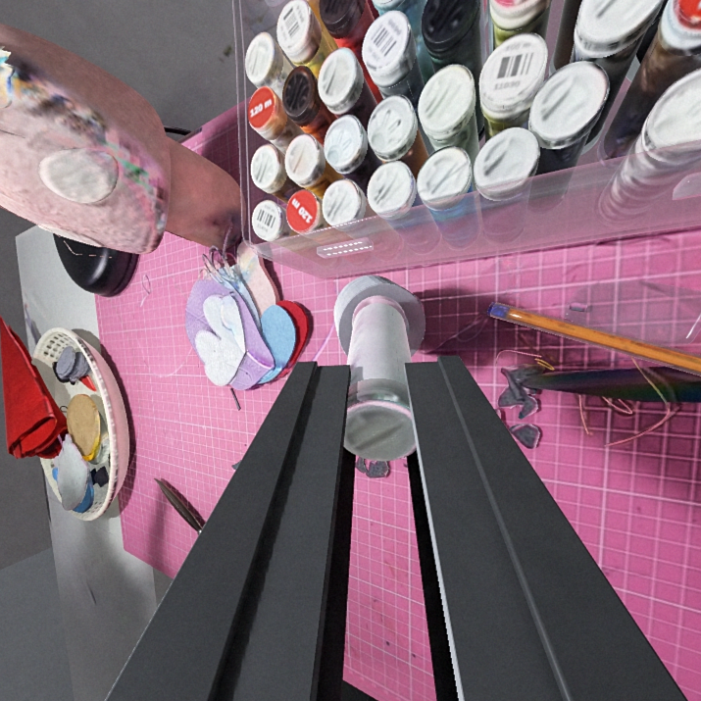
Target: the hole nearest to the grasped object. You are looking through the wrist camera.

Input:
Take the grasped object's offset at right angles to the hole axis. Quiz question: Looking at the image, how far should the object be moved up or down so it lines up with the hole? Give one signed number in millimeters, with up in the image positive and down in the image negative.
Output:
-5.5 mm
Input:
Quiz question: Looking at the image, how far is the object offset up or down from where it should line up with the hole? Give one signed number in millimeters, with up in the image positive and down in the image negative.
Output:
+5.5 mm
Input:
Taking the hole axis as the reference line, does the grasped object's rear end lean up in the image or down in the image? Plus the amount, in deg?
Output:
Down, 8°
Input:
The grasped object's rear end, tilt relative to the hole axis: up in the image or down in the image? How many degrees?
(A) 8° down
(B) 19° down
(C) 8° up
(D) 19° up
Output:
A
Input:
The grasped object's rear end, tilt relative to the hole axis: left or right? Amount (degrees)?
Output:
Left, 12°
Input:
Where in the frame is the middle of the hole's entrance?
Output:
(383, 330)
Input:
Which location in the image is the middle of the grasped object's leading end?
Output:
(379, 320)
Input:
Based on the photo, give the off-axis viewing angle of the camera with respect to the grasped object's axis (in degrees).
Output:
23°
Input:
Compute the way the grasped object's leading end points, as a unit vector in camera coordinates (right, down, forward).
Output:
[0.03, -0.57, 0.82]
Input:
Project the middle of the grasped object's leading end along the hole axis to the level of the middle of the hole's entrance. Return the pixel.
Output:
(376, 317)
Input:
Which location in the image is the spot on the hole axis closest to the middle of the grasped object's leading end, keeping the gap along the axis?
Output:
(385, 334)
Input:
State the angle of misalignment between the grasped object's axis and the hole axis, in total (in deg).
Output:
14°
